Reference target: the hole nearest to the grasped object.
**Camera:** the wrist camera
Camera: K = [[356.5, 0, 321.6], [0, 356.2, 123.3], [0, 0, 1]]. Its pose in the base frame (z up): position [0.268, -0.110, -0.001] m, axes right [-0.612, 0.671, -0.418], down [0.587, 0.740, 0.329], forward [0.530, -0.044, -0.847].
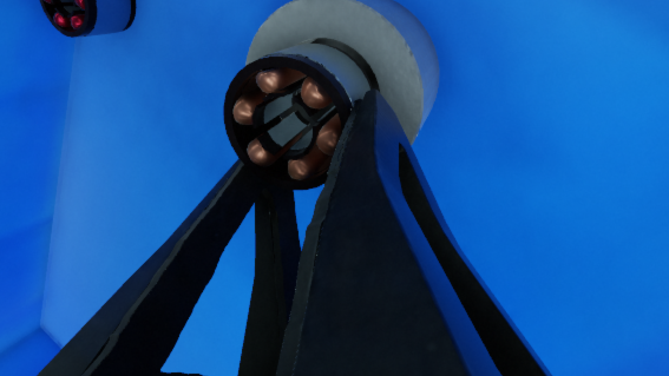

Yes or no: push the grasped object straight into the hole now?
No. Tilt the grasped object's rear end 4 degrees left, pivoting on its leading end. Then guide it straight in.

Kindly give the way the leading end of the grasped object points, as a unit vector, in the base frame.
[0.06, -0.04, -1.00]

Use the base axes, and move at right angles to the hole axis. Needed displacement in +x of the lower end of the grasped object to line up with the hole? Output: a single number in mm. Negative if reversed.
0

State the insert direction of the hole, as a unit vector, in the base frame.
[0.00, 0.00, -1.00]
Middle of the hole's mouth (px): (323, 97)
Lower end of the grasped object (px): (318, 101)
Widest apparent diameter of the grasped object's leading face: 114 px
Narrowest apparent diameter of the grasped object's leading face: 102 px
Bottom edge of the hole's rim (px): (323, 150)
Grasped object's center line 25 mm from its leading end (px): (281, 128)
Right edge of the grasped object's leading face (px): (374, 107)
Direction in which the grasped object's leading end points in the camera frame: [0.35, -0.32, 0.88]
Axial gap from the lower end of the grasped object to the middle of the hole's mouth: 3 mm
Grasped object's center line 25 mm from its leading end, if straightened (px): (275, 129)
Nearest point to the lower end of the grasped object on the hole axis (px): (319, 100)
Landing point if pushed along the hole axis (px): (322, 98)
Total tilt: 4 degrees
